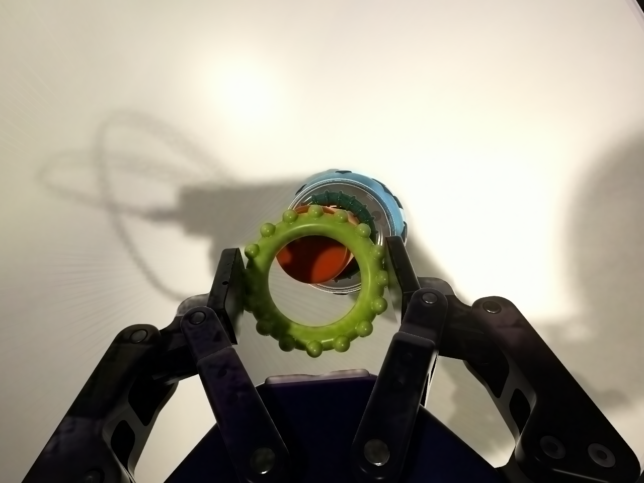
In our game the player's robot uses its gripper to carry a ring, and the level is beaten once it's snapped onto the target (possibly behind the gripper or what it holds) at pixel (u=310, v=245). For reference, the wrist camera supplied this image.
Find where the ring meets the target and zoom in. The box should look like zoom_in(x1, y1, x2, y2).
zoom_in(160, 170, 420, 430)
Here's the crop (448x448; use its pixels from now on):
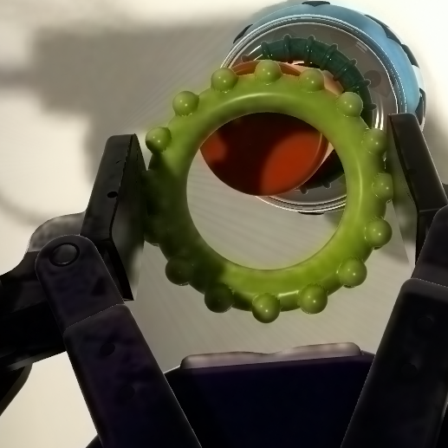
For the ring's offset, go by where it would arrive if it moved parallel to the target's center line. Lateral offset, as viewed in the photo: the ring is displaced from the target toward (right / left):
Right
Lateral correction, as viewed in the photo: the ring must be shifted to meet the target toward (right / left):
Left
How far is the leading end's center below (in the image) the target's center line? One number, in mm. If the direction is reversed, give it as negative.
16.1
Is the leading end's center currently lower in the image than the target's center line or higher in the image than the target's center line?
Lower
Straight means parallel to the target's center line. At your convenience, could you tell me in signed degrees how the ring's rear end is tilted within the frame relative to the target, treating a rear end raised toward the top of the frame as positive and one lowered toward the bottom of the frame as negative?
+18°
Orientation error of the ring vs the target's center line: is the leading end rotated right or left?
Left
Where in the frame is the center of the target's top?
(259, 129)
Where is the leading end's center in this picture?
(267, 192)
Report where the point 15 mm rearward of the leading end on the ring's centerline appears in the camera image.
(266, 183)
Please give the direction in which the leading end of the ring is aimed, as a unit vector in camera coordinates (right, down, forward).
[0.01, 0.24, 0.97]
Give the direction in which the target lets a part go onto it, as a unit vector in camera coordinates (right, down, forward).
[0.18, -0.07, 0.98]
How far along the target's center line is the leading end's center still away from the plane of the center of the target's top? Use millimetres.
Can't tell exactly when looking along the axis: probably 8 to 29 mm. A look from the side would help.
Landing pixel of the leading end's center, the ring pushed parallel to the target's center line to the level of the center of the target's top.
(276, 184)
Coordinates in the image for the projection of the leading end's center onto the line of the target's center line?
(249, 133)
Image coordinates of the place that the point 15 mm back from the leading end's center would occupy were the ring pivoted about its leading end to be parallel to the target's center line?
(255, 203)
